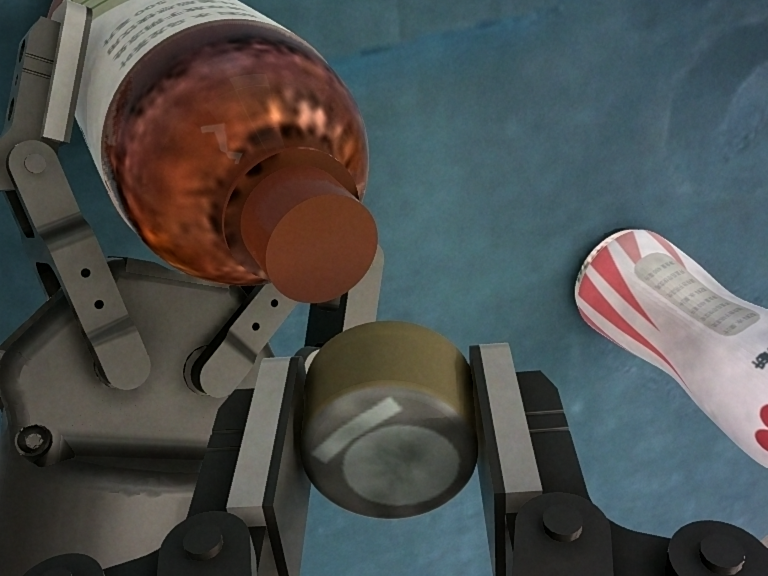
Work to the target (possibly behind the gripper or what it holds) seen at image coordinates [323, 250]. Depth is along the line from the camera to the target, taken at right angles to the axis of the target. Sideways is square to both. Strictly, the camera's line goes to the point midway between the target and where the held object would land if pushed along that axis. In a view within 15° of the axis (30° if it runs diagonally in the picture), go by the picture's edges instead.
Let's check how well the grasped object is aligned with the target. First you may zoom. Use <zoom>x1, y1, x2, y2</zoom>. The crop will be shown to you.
<zoom>190, 180, 580, 570</zoom>
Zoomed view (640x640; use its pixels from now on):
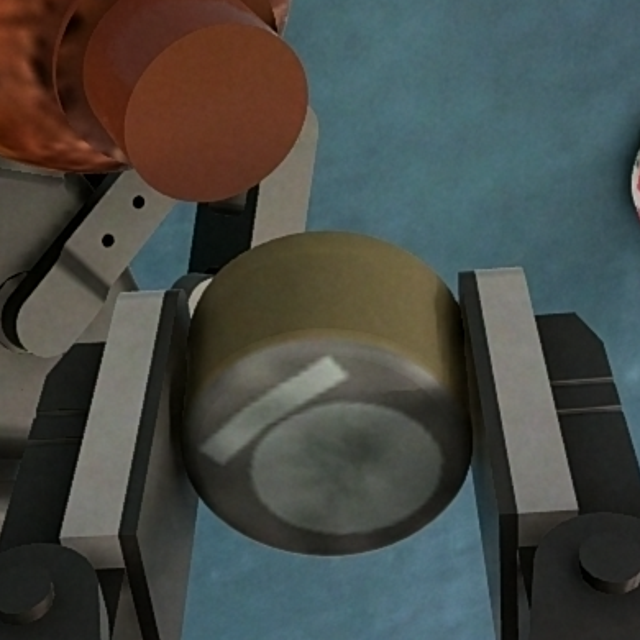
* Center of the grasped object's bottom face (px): [327, 346]
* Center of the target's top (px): [219, 115]
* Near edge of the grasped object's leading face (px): [258, 243]
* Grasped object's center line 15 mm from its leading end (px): [326, 437]
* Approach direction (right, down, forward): [-0.44, -0.47, 0.77]
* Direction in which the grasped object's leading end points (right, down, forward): [0.02, -0.50, 0.86]
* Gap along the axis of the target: 34.2 mm
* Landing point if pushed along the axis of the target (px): [211, 197]
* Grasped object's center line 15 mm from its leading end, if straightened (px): [392, 430]
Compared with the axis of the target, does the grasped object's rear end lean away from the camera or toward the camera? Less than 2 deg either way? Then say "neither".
Toward
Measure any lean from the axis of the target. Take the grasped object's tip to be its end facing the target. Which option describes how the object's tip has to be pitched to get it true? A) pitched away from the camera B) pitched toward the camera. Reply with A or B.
B
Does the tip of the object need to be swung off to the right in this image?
No.
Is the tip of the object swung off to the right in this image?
Yes.
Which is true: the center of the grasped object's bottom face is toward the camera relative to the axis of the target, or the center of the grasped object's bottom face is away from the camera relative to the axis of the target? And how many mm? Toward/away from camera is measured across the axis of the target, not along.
Away, 9.3 mm
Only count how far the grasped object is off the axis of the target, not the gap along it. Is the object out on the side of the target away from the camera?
Yes
